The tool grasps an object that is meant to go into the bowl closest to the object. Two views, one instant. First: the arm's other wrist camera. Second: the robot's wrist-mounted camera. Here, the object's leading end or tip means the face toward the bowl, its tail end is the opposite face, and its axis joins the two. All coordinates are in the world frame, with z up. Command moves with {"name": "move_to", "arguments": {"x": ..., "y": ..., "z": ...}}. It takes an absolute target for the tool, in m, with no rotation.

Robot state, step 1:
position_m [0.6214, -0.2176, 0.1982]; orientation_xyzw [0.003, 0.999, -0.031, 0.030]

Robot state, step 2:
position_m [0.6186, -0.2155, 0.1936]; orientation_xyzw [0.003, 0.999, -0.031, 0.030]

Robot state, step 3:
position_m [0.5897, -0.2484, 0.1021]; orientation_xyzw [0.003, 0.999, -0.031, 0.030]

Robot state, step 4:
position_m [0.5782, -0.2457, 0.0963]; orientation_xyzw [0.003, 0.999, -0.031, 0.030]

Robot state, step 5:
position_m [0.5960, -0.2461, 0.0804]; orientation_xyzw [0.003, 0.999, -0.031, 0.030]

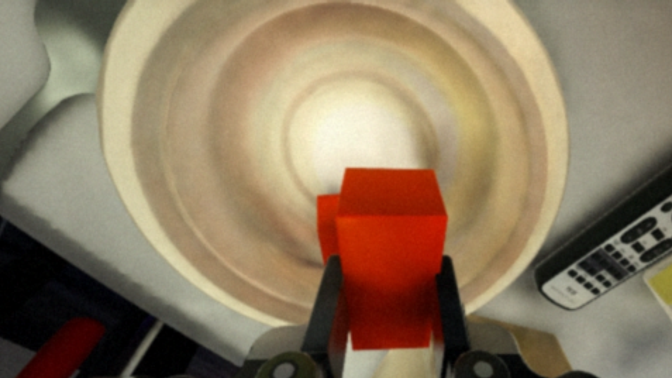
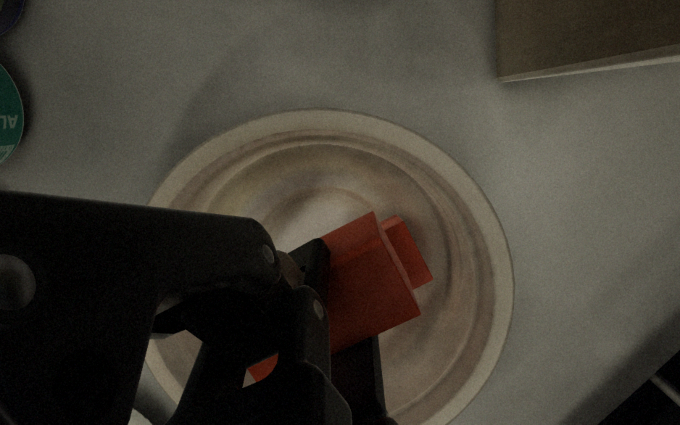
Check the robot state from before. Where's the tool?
[0.5960, -0.2461, 0.0804]
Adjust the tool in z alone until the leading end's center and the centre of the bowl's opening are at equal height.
{"name": "move_to", "arguments": {"x": 0.5960, "y": -0.2461, "z": 0.0784}}
